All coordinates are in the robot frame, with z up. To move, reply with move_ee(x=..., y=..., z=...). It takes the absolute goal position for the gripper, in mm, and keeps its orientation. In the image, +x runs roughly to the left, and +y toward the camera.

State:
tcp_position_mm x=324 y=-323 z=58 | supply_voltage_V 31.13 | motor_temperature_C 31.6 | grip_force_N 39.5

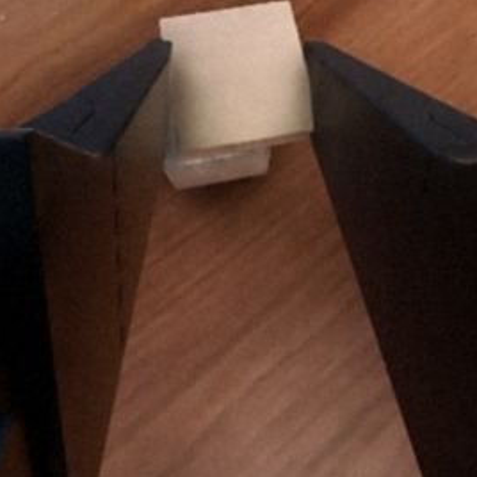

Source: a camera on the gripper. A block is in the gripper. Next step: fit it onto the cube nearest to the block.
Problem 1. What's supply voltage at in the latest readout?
31.13 V
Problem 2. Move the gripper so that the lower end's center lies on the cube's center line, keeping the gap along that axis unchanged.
move_ee(x=330, y=-325, z=58)
